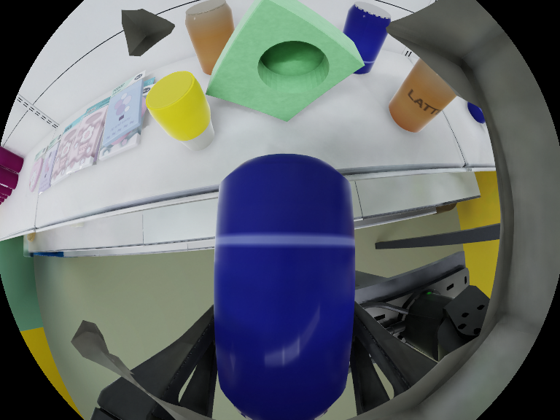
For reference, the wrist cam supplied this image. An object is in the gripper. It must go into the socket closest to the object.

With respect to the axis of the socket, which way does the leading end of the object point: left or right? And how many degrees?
Right, 1°
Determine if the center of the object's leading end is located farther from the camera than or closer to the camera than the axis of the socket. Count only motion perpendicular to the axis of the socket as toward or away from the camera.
Closer
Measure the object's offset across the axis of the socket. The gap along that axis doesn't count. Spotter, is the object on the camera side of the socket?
Yes
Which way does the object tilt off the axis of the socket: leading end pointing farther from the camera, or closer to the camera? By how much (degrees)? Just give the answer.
Farther, 2°
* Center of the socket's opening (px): [293, 69]
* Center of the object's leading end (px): [285, 178]
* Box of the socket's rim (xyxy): [257, 40, 329, 93]
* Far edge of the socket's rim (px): [294, 93]
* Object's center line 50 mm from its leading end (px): [284, 279]
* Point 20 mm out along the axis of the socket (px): [294, 83]
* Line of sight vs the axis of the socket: 38°
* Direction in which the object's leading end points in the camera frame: [0.01, -0.97, 0.23]
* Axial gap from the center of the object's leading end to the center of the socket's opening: 118.9 mm
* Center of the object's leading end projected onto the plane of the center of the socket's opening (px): [281, 47]
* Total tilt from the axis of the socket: 2°
